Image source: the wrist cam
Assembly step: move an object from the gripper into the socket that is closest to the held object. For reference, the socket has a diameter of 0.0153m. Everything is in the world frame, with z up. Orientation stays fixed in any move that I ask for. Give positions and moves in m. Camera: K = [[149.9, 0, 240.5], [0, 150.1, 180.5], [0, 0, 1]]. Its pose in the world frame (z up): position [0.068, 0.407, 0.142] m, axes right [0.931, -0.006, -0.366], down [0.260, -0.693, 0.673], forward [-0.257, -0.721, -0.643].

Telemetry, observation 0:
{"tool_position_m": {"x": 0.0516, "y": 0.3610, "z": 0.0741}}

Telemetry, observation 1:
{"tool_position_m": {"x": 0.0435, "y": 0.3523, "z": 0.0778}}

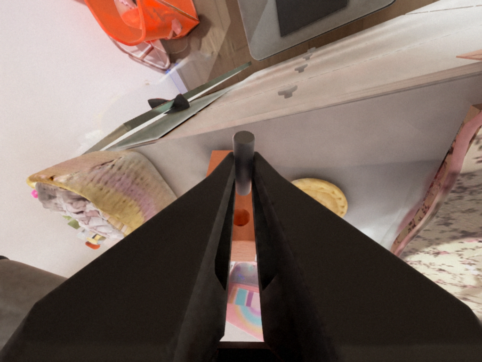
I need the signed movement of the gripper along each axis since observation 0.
{"x": -0.0081, "y": -0.0087, "z": 0.0037}
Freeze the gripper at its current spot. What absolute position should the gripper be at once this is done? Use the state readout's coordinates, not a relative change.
{"x": 0.0435, "y": 0.3523, "z": 0.0778}
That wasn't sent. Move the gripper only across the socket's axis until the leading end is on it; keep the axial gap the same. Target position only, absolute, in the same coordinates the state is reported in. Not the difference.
{"x": 0.0438, "y": 0.3523, "z": 0.0845}
